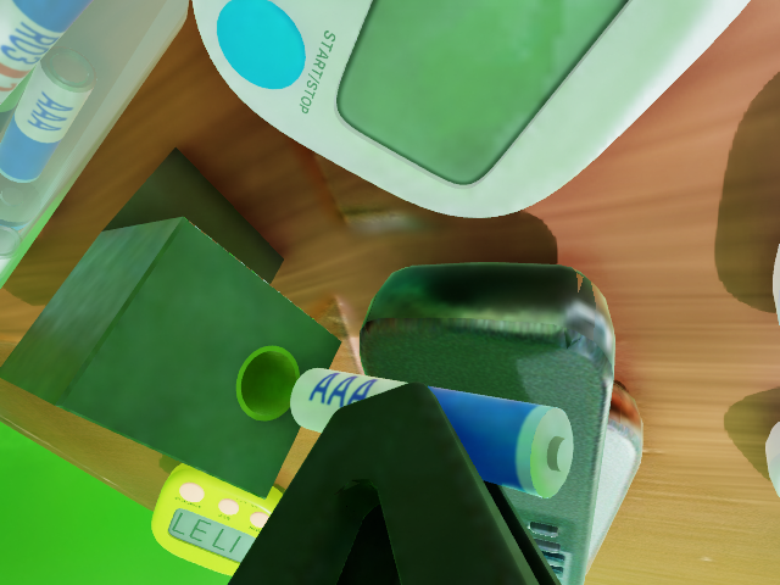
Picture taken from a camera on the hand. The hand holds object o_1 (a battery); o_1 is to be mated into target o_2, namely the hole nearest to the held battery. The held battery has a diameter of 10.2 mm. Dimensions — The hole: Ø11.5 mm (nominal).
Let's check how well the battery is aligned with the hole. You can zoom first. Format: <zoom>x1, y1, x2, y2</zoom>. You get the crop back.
<zoom>200, 285, 500, 585</zoom>
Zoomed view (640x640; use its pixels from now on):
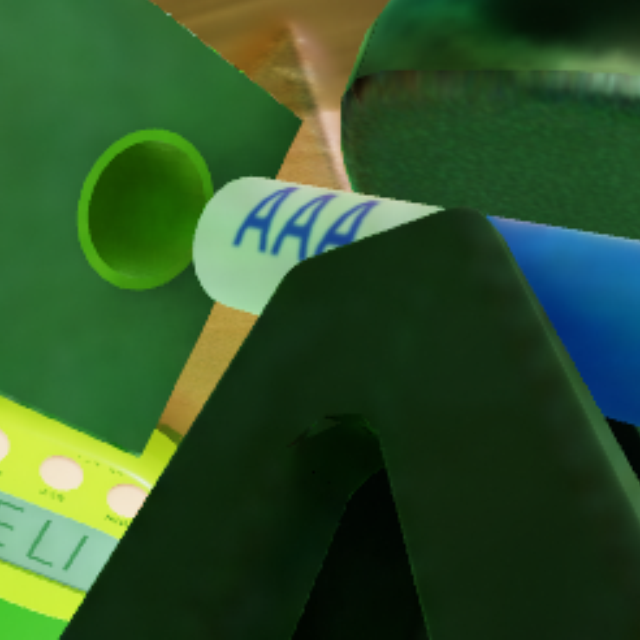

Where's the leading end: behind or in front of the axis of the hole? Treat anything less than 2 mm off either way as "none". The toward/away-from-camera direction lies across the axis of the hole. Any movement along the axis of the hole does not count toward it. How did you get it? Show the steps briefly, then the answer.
Leading end at (242, 240), hole at (148, 209)
Gap along the axis ≈ 9.7 mm
Pushed straight in, it lands at (171, 224)
Its miss has a component of 25.6 px away from the viewer
Scale that way ≈ 9.71 px/mm
Offset = 25.6 / 9.71 = 2.6 mm
Answer: Behind

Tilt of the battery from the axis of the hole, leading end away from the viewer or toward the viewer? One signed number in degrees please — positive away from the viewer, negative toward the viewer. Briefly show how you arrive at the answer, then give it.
If it were straight, the battery would be seen about 40° from end-on
It's seen about 40° from end-on
Its rear end leans 40 - 40 = 0°
Answer: 0

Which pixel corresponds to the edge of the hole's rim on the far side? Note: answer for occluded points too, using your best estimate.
(202, 221)

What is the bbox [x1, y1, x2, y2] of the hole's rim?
[87, 140, 204, 278]

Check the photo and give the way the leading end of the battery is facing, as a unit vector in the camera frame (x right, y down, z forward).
[-0.73, -0.01, 0.69]

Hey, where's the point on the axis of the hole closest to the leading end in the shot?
(219, 224)
